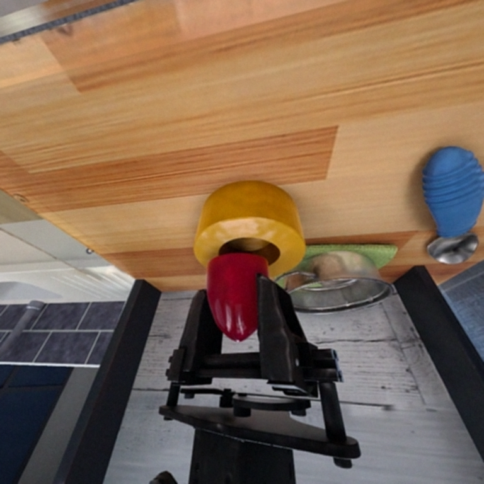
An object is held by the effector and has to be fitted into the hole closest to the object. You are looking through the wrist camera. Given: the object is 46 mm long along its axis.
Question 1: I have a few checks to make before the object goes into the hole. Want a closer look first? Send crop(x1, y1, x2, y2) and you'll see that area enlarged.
crop(130, 220, 320, 410)
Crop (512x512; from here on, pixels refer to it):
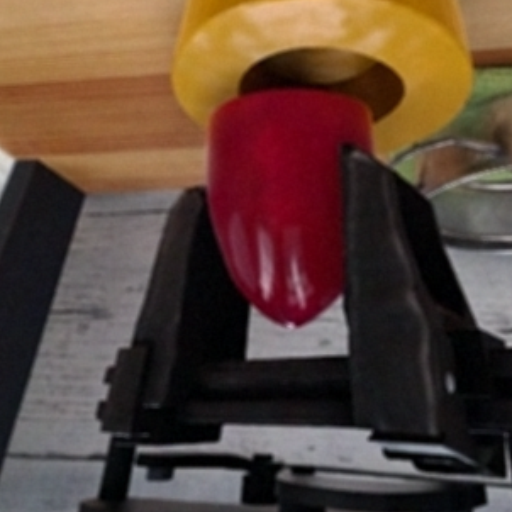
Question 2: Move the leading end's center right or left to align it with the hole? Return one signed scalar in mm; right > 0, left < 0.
7.9
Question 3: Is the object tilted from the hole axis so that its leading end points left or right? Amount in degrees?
Left, 5°
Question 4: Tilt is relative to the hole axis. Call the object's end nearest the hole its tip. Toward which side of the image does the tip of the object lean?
Left
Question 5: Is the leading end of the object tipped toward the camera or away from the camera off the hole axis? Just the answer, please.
Toward
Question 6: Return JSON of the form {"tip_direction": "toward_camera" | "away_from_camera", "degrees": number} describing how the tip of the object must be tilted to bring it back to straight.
{"tip_direction": "away_from_camera", "degrees": 7}
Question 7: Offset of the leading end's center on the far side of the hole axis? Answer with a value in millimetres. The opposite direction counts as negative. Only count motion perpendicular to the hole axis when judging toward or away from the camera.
3.0
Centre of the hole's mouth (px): (320, 98)
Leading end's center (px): (289, 123)
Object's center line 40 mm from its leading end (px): (297, 296)
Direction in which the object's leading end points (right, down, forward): [-0.06, -0.87, 0.49]
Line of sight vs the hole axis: 58°
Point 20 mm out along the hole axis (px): (320, 170)
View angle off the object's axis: 68°
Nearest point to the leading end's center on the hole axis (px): (320, 118)
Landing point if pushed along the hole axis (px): (290, 103)
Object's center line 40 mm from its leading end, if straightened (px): (281, 293)
